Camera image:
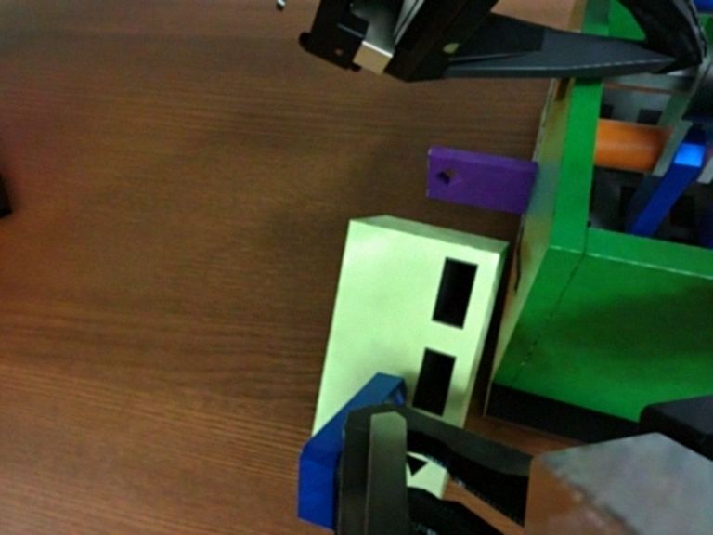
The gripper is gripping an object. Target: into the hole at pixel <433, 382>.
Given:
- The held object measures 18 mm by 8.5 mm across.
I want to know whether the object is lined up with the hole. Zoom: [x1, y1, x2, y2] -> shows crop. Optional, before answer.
[270, 310, 490, 530]
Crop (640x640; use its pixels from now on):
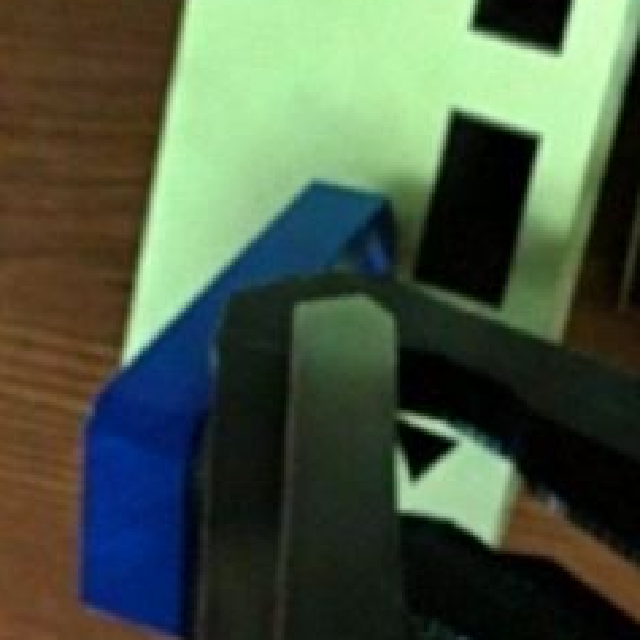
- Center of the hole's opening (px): (475, 209)
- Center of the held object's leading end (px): (357, 252)
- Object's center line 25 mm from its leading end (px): (269, 362)
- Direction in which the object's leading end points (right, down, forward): [0.38, -0.14, 0.91]
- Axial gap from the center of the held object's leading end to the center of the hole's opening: 5.5 mm
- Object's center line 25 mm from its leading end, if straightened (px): (275, 361)
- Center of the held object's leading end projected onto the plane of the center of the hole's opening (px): (372, 233)

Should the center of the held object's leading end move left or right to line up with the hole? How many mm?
11.2 mm right

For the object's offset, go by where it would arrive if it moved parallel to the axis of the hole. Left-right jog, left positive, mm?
-11.2 mm

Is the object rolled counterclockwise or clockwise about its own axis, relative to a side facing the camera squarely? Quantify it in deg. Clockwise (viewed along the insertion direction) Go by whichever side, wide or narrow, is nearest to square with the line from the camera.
32 degrees counterclockwise

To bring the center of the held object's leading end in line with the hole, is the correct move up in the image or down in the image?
Up

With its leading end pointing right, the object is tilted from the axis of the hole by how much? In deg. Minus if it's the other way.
+1

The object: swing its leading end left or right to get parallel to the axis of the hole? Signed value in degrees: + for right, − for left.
-1

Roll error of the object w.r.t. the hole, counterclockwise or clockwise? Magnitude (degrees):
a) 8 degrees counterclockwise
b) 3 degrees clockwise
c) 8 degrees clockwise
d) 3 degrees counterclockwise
a

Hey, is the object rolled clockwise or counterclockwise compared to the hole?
Counterclockwise
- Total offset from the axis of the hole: 12.1 mm
